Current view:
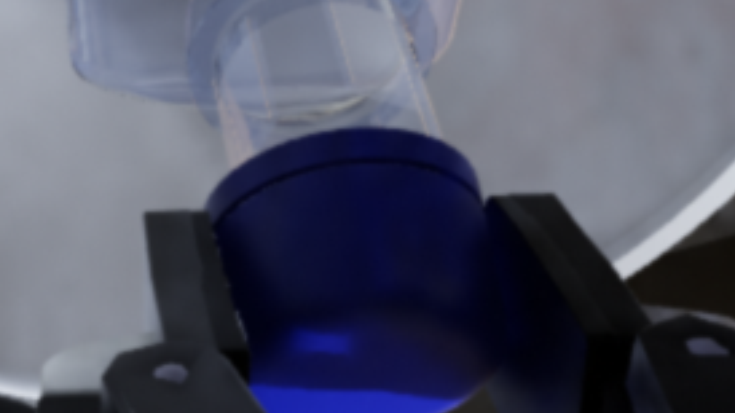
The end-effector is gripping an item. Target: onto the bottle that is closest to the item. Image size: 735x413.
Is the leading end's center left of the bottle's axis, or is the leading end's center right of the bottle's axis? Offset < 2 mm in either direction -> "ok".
ok

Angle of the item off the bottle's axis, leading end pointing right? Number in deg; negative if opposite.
4

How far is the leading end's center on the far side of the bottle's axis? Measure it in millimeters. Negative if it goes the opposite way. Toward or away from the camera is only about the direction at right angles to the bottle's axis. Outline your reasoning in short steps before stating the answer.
Leading end at [338, 212], bottle at [340, 168]
Gap along the axis ≈ 9.6 mm
Pushed straight on, it lands at [323, 154]
Its miss has a component of 18.0 px towards the camera
Scale that way ≈ 5.94 px/mm
Offset = 18.0 / 5.94 = 3.0 mm
Answer: -3.0

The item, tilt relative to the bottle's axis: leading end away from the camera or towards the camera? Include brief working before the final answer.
If it were straight, the item would be seen about 47° from end-on
It's seen about 57° from end-on
Its tail end leans 57 - 47 = 10° away from the camera, so its leading end points towards the camera
Answer: towards
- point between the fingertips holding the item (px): [343, 273]
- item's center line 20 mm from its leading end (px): [364, 366]
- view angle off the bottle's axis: 46 deg
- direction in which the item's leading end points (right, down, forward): [-0.06, -0.86, 0.50]
